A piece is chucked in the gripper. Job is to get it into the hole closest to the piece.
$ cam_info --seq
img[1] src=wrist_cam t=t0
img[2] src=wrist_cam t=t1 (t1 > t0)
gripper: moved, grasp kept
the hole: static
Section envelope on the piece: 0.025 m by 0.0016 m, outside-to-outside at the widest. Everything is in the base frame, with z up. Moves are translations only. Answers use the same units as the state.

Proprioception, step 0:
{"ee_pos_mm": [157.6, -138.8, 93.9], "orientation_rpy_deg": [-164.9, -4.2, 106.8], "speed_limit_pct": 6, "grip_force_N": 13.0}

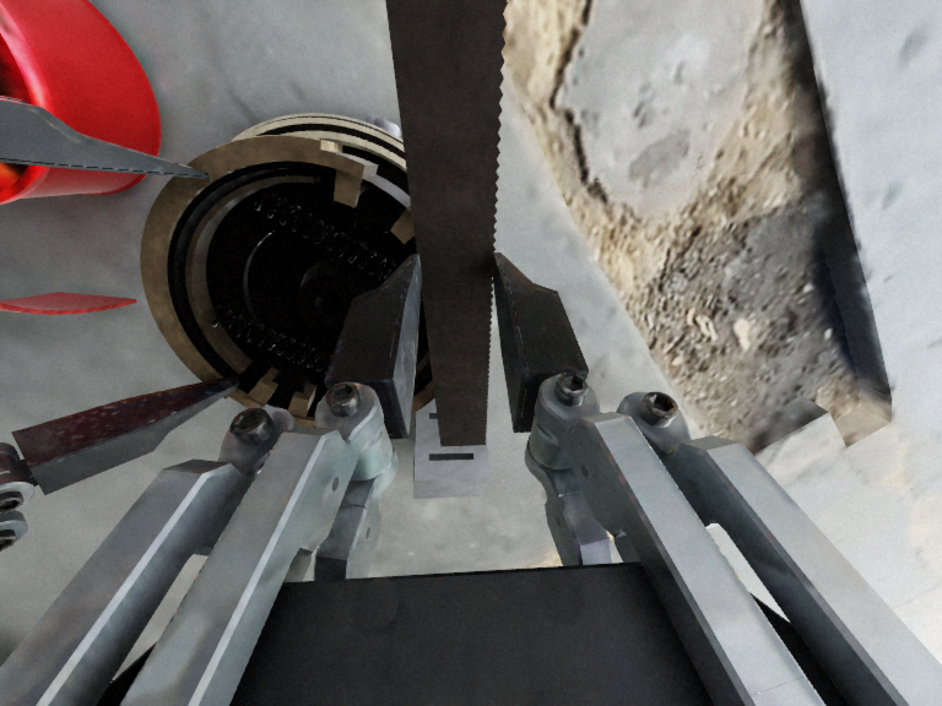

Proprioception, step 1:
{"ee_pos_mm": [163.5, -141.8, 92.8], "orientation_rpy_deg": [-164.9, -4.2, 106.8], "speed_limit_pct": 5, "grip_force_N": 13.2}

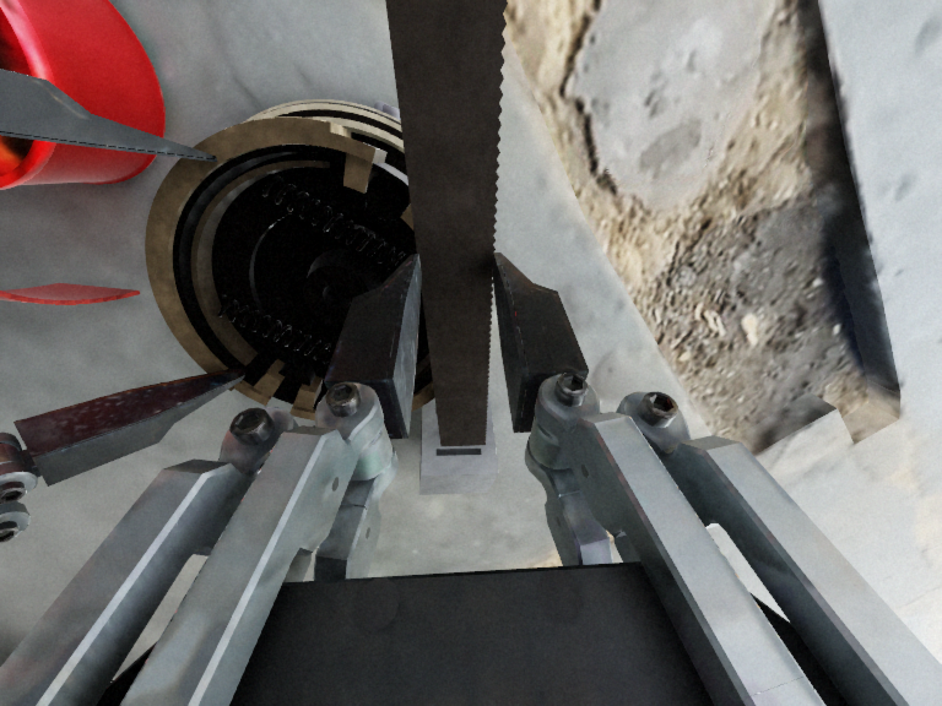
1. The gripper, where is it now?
[163.5, -141.8, 92.8]
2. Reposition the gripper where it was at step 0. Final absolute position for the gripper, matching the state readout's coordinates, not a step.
[157.6, -138.8, 93.9]
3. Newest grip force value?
13.2 N
